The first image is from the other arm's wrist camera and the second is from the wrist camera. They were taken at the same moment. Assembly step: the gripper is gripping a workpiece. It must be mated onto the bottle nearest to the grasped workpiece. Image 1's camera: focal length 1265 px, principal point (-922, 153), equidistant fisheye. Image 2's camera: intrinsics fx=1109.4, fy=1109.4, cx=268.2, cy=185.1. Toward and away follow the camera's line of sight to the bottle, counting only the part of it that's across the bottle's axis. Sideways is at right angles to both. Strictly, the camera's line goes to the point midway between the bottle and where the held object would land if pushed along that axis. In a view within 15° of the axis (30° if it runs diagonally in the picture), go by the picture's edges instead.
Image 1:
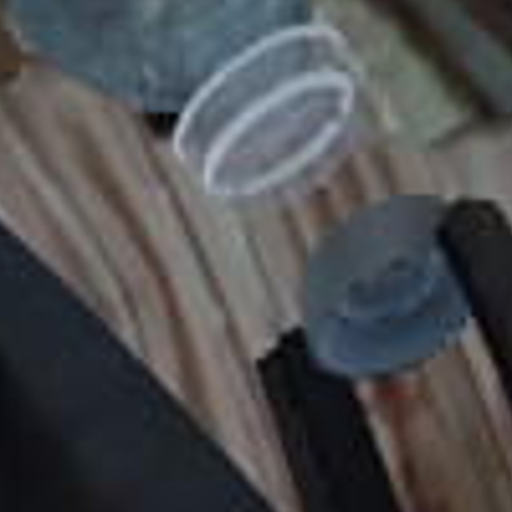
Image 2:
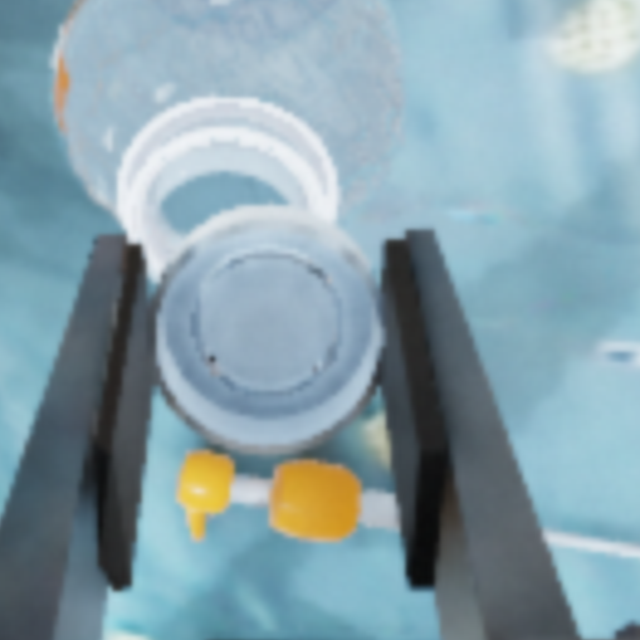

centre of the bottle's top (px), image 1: (296, 168)
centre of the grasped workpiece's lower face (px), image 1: (379, 260)
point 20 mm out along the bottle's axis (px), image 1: (343, 266)
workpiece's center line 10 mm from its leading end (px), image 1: (395, 310)
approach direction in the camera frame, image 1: [0.01, -0.80, 0.60]
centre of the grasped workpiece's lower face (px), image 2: (268, 315)
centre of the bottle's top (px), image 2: (225, 239)
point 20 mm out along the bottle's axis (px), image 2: (221, 304)
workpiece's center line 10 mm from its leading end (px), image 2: (267, 335)
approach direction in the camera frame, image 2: [-0.01, -0.46, 0.89]
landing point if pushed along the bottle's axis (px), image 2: (267, 237)
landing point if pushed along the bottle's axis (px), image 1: (322, 144)

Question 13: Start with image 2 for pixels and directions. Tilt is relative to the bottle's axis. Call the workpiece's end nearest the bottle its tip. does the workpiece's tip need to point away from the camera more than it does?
no

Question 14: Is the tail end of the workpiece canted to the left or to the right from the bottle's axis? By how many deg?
left, 0.9°
